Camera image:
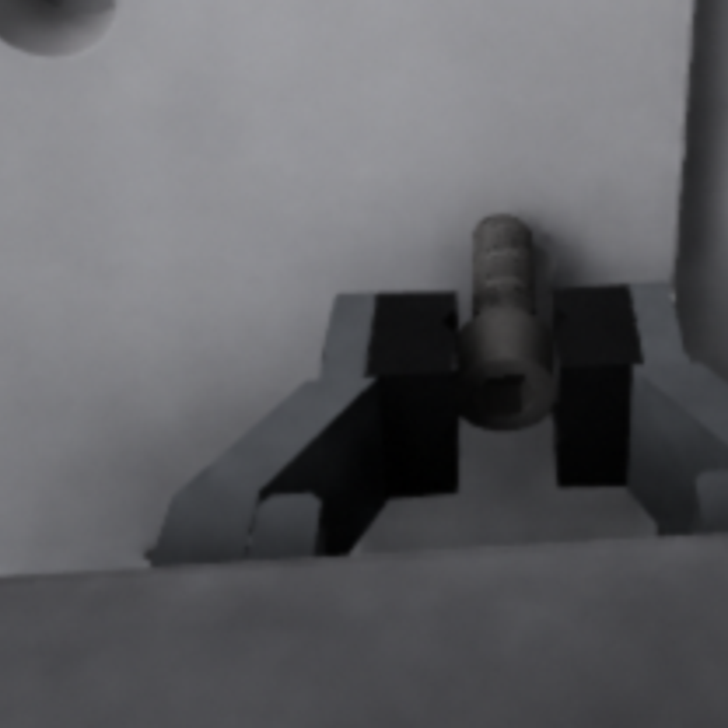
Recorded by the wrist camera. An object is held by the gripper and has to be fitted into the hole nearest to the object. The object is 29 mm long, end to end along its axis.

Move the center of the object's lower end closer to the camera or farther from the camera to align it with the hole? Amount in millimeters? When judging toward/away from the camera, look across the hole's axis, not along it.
farther, 8 mm
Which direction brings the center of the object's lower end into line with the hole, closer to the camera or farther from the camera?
farther
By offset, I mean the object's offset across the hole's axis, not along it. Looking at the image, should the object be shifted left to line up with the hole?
No
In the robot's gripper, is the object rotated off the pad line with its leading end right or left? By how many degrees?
0°
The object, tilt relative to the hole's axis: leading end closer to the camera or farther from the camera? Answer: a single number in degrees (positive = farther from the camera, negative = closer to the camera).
-6
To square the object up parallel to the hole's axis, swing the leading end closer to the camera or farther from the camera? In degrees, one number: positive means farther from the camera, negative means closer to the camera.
6
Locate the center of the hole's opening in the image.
(523, 271)
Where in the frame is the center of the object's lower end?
(502, 235)
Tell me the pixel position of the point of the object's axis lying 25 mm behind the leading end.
(505, 373)
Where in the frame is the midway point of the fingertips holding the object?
(503, 324)
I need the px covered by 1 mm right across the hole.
7.0
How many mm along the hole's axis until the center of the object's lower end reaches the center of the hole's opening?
2 mm
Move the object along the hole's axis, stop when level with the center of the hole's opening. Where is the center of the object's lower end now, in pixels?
(502, 227)
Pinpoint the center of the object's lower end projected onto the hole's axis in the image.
(523, 279)
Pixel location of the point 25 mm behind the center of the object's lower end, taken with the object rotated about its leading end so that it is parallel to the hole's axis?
(506, 357)
